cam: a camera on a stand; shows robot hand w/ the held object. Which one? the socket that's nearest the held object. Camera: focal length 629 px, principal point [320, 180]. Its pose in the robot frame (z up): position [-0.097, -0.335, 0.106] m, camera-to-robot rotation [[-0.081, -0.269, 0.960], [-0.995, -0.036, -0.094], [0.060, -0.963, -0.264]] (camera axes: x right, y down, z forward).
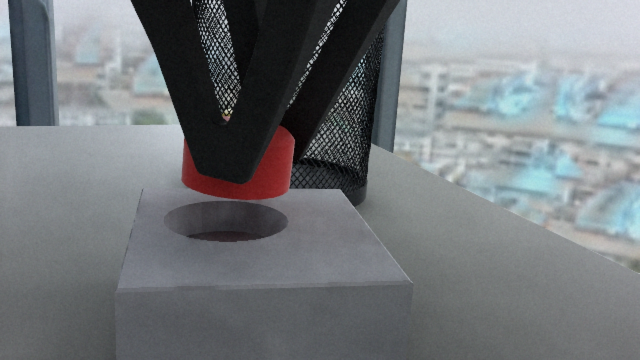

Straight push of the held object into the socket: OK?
No. Tilt the held object's top 4° left, pivoting on its bottom. Move the held object 2.3 mm left and 8.6 mm toward the camera. Then slide it straight in.
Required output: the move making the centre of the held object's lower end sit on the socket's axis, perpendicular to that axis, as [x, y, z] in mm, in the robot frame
[-8.7, 1.9, 0.0]
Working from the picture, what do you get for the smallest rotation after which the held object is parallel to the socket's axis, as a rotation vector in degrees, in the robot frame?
[-4, 1, 0]
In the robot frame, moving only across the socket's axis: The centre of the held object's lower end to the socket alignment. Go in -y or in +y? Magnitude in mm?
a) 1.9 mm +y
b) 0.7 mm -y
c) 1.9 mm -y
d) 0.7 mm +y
a
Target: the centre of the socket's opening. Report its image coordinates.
[226, 219]
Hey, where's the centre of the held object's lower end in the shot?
[235, 182]
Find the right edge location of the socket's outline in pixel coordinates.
[288, 220]
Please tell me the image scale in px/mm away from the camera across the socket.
1.2
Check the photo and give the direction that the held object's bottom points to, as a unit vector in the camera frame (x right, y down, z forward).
[-0.13, 0.95, 0.28]
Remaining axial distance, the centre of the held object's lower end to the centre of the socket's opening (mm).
8.2 mm
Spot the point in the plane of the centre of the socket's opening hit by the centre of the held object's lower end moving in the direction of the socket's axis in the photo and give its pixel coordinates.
[235, 209]
